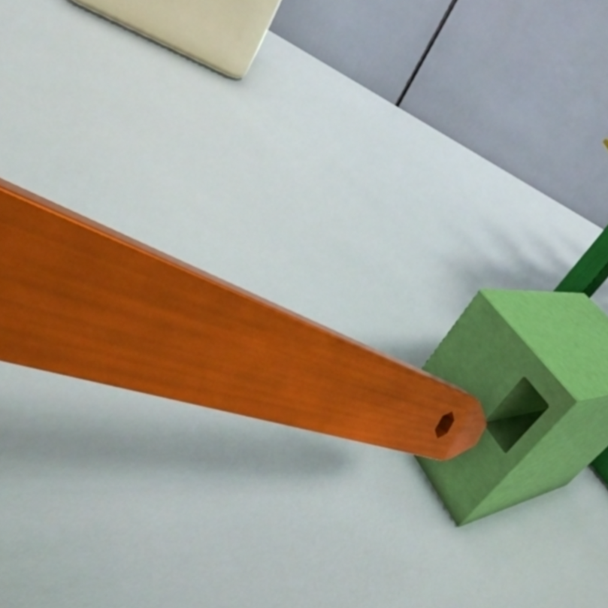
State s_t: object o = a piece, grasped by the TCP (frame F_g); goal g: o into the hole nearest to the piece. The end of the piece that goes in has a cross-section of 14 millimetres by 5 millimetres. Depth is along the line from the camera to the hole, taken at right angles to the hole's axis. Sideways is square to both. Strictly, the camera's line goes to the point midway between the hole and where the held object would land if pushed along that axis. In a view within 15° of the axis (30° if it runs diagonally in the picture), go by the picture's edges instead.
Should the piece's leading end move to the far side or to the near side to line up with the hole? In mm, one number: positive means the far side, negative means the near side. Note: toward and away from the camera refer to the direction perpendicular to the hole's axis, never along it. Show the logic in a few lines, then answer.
Leading end at (479, 432), hole at (514, 415)
Gap along the axis ≈ 18.6 mm
Pushed straight in, it lands at (527, 422)
Its miss has a component of 10.3 px to the near side
Scale that way ≈ 3.45 px/mm
Offset = 10.3 / 3.45 = 3.0 mm
Answer: 3.0
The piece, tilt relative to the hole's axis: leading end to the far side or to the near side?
far side
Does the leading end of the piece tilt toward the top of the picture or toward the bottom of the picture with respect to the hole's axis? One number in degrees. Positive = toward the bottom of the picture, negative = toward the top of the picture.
13
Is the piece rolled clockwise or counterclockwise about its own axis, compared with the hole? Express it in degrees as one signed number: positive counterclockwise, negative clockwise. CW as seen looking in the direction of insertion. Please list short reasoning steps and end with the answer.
Across its leading end, its midline runs from (472, 444) to (485, 421)
Matched to the hole, that would run from (469, 441) to (489, 424)
So it's rolled about 21° counterclockwise
Answer: 21
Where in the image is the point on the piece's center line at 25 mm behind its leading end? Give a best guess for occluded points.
(423, 413)
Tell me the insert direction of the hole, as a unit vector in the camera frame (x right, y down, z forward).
[0.75, 0.07, 0.66]
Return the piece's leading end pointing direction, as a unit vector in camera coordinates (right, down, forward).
[0.56, 0.38, 0.73]
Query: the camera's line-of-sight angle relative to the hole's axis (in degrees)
36
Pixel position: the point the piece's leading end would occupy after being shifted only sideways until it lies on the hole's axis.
(466, 425)
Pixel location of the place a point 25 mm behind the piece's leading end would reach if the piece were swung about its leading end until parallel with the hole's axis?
(397, 451)
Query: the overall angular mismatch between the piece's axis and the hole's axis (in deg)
21
